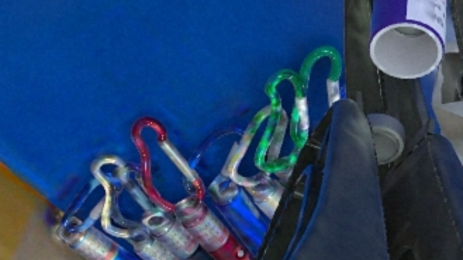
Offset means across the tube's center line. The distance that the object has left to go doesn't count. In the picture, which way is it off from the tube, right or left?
left

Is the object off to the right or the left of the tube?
It's off to the left.

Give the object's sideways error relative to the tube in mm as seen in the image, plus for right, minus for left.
-3.9 mm

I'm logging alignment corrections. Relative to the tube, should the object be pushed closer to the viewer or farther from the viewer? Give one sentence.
It should be pushed closer to the viewer.
